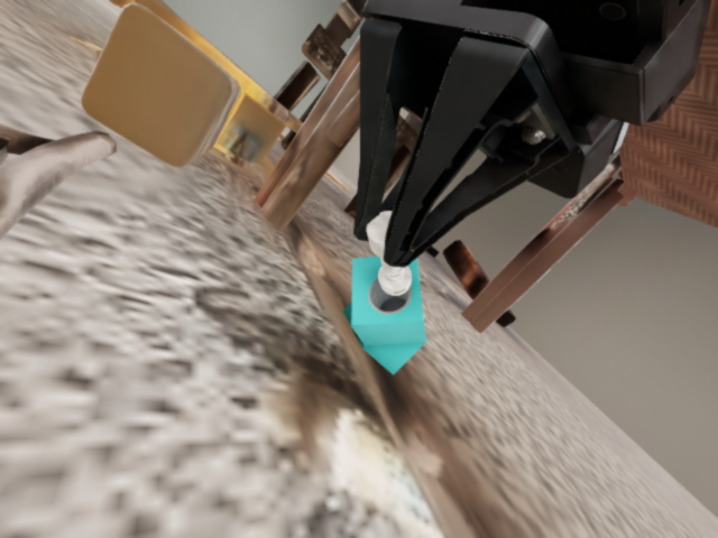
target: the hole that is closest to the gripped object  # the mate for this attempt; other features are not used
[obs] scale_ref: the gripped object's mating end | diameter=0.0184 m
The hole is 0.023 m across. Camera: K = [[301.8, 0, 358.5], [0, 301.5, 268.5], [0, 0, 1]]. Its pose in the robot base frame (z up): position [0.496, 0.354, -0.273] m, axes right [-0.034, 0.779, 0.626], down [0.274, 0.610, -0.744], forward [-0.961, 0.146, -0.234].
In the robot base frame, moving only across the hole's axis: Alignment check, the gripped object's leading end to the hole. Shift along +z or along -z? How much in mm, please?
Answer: -z, 5.6 mm
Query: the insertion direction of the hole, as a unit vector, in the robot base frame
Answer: [-0.68, 0.59, -0.43]
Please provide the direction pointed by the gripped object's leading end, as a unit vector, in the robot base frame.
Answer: [-0.67, 0.57, -0.48]
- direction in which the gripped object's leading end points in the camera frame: [0.17, 0.52, 0.84]
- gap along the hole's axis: 4.4 mm
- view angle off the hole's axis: 26 degrees
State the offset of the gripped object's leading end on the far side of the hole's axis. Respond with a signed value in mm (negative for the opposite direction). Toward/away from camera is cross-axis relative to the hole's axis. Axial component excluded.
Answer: 3.4
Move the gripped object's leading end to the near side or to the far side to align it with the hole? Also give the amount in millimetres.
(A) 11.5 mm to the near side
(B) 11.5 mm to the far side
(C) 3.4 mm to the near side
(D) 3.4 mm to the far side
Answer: C
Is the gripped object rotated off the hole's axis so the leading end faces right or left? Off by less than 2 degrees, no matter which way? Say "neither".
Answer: left
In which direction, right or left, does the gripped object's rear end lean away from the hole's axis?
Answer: right
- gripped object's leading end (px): (395,283)
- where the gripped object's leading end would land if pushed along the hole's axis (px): (396,286)
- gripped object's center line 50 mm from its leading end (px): (388,229)
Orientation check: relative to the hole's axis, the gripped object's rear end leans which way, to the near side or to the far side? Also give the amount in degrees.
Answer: far side, 1 degree
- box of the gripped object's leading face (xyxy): [381, 270, 410, 296]
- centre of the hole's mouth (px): (389,293)
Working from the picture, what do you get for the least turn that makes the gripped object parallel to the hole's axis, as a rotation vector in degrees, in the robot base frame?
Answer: [2, 2, 0]
